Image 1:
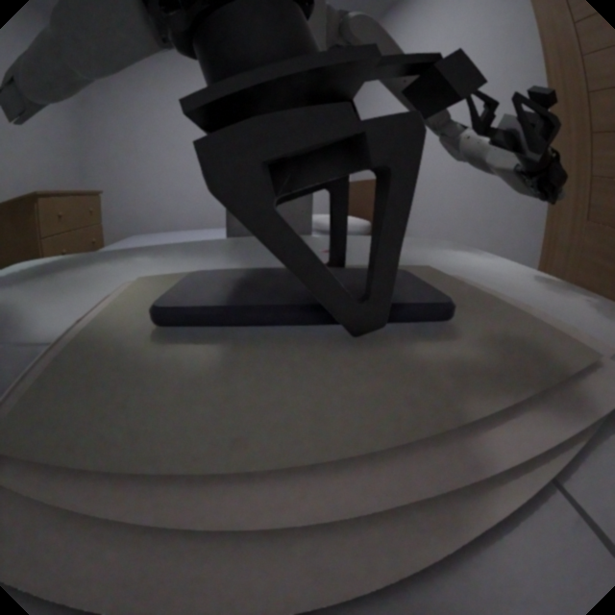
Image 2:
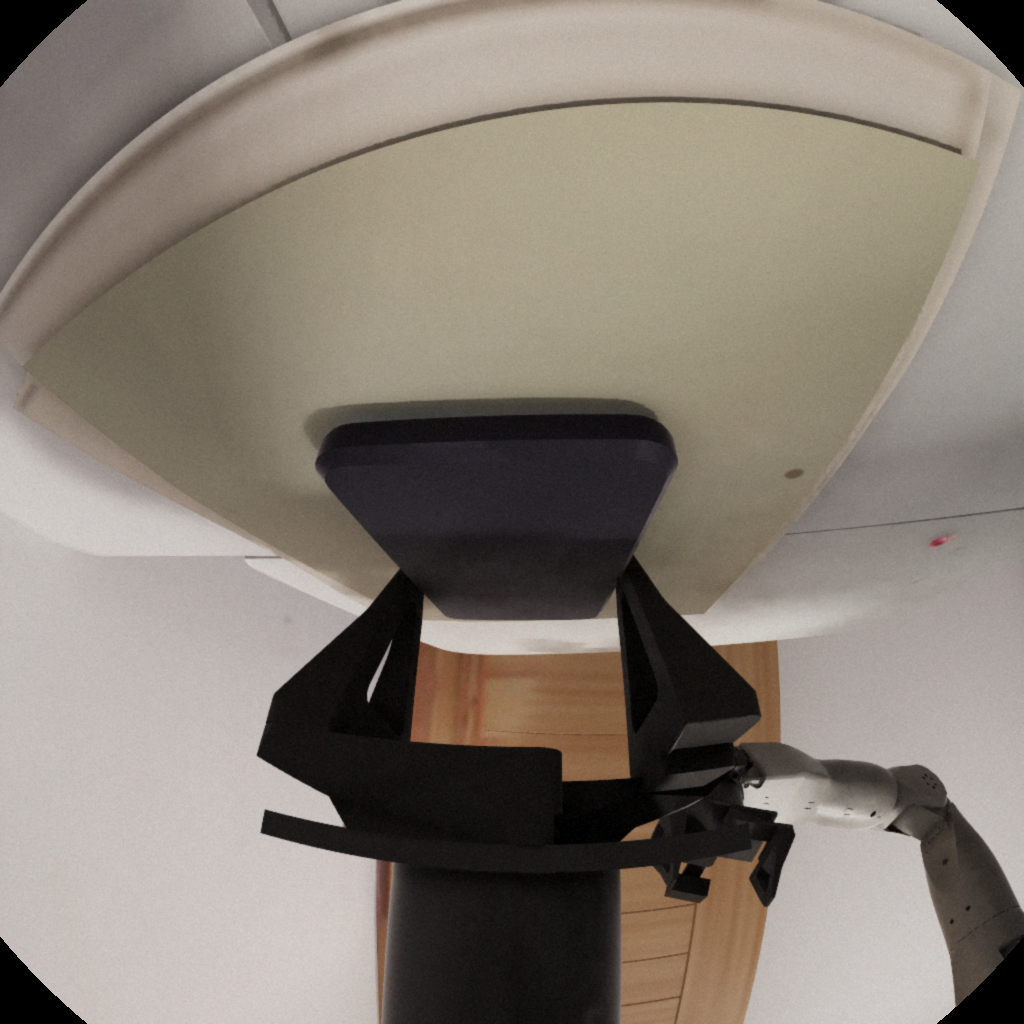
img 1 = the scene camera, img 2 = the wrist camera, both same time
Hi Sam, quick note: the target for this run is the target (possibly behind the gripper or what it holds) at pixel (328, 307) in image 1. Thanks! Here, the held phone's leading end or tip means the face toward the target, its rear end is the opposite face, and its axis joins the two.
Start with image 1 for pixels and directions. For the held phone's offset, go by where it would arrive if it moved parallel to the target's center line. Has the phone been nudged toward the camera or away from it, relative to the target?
Away from it

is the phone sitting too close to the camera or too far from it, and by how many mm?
too far from the camera, 1.2 mm

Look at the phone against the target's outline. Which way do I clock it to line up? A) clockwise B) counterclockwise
B

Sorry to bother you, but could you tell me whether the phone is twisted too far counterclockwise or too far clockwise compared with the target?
Clockwise

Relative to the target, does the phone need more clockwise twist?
No.

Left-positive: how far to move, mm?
-12.8 mm

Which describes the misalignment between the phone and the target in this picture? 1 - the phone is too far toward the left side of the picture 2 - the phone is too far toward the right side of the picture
1

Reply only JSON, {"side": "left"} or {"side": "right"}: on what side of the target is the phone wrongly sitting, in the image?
{"side": "left"}
